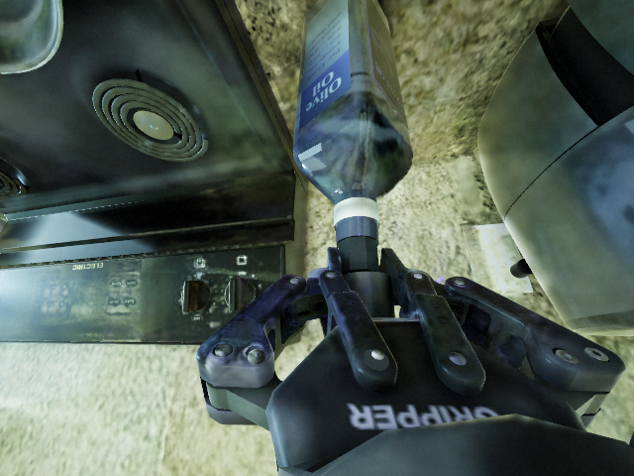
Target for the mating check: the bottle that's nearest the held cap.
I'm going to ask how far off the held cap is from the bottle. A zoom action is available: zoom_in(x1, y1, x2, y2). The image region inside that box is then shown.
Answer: zoom_in(300, 230, 400, 330)
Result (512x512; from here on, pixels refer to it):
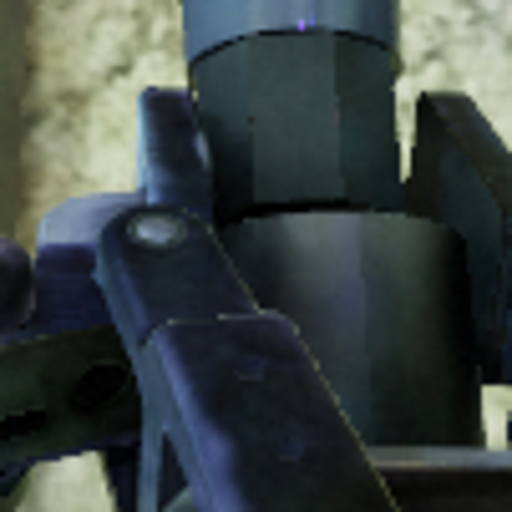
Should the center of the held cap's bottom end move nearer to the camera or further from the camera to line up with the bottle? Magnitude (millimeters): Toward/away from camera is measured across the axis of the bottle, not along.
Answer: Can't tell exactly from this view: probably between 3.0 mm nearer and 7.0 mm further. I'd look again from closer, or from another side.
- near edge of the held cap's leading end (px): (327, 209)
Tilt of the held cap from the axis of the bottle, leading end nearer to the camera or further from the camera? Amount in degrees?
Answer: 0°
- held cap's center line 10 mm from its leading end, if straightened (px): (333, 332)
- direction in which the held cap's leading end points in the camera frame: [0.02, -0.91, 0.42]
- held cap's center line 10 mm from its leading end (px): (333, 332)
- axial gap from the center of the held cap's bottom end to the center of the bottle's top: 3.5 mm
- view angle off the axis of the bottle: 74°
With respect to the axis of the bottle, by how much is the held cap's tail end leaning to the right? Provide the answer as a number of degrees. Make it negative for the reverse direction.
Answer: 0
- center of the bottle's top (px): (301, 230)
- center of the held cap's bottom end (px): (328, 249)
